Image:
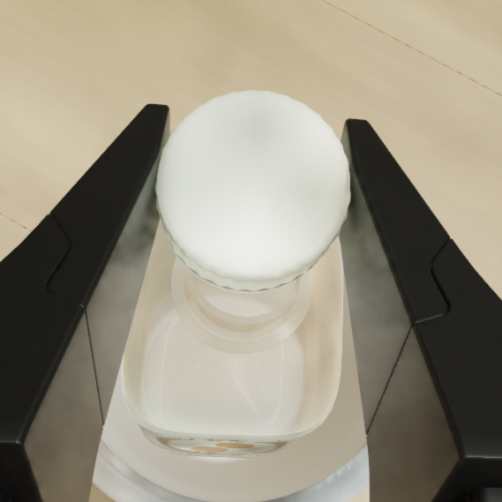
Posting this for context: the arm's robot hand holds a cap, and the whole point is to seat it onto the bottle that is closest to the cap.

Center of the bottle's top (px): (248, 258)
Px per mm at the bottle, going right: 5.2
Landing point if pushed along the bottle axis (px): (247, 221)
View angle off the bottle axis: 14°
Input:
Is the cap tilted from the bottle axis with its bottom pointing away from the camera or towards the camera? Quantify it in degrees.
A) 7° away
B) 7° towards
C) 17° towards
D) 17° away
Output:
A
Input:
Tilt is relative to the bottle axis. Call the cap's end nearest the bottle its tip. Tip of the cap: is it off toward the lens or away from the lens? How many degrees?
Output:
Away from the lens, 7°
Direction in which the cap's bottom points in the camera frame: [-0.13, 0.28, 0.95]
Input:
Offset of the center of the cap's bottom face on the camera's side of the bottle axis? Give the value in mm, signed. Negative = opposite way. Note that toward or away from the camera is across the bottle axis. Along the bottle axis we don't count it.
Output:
-7.2
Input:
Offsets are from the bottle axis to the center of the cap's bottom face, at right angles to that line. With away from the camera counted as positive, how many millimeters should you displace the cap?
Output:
-7.2 mm
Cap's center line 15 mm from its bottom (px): (253, 186)
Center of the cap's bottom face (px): (250, 203)
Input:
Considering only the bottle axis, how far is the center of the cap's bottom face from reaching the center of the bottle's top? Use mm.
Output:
Unclear when looking along the axis: about 3 to 21 mm. A side view would settle it.
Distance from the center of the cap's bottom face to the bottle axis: 7.4 mm
